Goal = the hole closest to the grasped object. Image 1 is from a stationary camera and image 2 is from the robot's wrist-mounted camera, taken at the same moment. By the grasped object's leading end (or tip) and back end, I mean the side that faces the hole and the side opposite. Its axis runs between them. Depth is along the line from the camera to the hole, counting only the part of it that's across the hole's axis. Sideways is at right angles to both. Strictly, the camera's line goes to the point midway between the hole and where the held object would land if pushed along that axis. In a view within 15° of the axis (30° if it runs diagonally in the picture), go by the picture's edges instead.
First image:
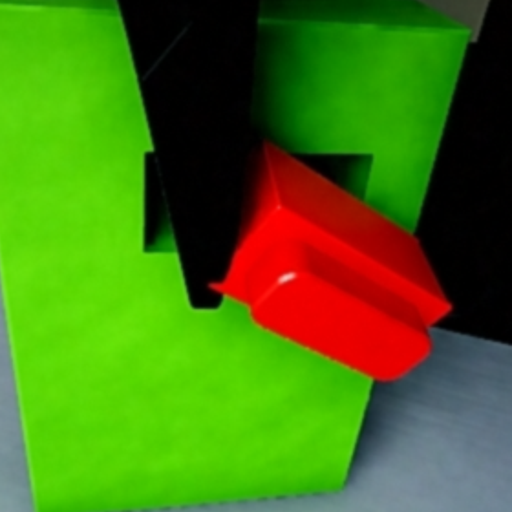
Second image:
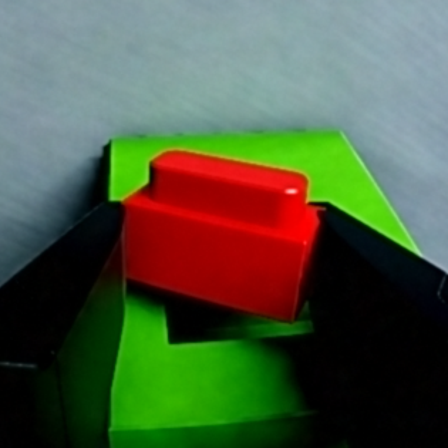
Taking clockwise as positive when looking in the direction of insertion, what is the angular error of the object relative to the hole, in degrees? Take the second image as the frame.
31°

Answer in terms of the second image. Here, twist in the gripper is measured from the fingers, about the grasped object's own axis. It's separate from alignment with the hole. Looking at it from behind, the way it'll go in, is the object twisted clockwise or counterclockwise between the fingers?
clockwise

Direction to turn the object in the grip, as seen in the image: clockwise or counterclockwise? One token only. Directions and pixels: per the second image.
counterclockwise

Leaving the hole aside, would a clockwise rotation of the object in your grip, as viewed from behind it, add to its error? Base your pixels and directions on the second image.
Yes

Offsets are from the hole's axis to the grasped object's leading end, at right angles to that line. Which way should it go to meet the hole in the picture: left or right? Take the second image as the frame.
Right

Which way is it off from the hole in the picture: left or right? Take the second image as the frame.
Left

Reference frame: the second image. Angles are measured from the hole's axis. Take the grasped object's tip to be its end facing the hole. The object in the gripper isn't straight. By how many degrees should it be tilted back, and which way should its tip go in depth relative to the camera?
10°, tip away from the camera

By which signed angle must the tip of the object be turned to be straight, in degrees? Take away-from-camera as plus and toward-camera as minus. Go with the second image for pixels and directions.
+10°
